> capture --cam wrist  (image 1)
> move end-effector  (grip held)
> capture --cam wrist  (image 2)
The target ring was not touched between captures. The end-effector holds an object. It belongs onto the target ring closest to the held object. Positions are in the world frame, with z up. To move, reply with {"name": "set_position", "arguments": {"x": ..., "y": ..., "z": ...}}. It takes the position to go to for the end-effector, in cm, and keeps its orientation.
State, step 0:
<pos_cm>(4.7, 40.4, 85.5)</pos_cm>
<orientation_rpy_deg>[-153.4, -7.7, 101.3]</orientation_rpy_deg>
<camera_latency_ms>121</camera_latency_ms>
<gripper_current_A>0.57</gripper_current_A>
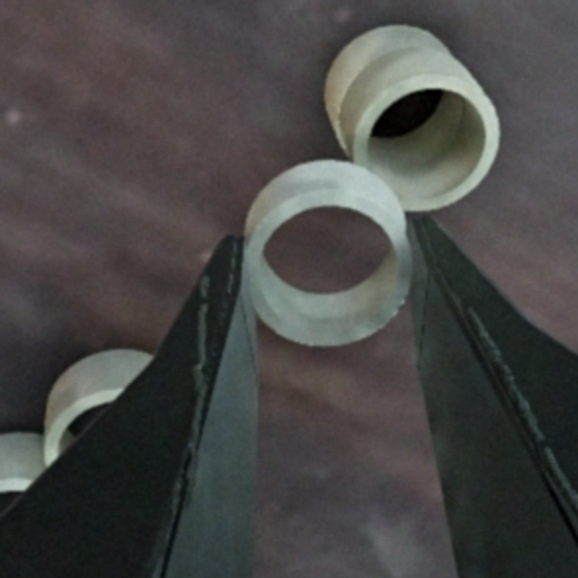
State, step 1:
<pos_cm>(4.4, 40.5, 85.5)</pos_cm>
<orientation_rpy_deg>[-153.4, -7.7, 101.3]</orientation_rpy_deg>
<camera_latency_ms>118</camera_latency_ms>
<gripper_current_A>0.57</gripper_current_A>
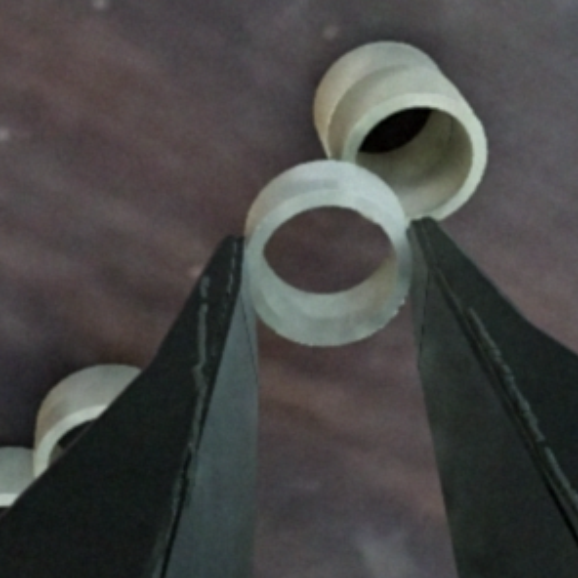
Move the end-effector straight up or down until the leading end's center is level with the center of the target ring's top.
{"name": "set_position", "arguments": {"x": 4.4, "y": 40.5, "z": 84.8}}
